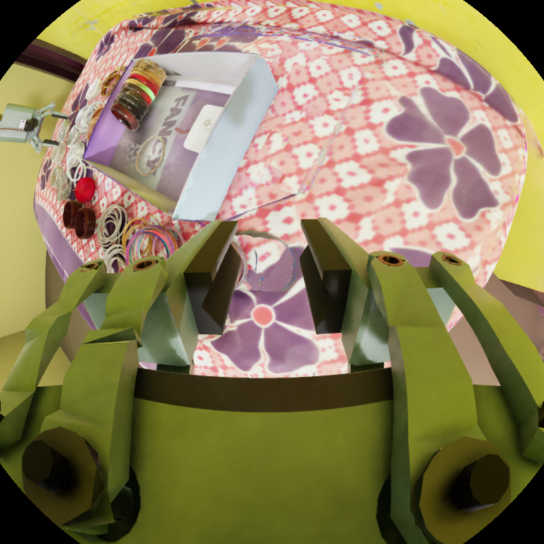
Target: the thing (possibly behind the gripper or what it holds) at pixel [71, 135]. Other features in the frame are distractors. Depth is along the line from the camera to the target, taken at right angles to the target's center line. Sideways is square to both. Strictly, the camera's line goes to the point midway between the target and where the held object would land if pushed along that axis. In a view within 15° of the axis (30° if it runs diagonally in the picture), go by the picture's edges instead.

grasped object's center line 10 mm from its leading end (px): [63, 130]
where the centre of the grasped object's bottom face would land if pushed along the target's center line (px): [70, 132]
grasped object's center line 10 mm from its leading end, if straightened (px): [63, 130]
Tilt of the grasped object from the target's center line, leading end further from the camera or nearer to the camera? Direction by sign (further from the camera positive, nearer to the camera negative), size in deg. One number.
-12
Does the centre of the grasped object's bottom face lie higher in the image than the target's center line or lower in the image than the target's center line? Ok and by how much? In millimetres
Unclear from this view: probably between 16.0 mm higher and 5.0 mm higher. I'd look again from closer, or from another side.
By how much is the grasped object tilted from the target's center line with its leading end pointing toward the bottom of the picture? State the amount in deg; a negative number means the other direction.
-3
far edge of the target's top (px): [68, 134]
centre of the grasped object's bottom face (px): [66, 131]
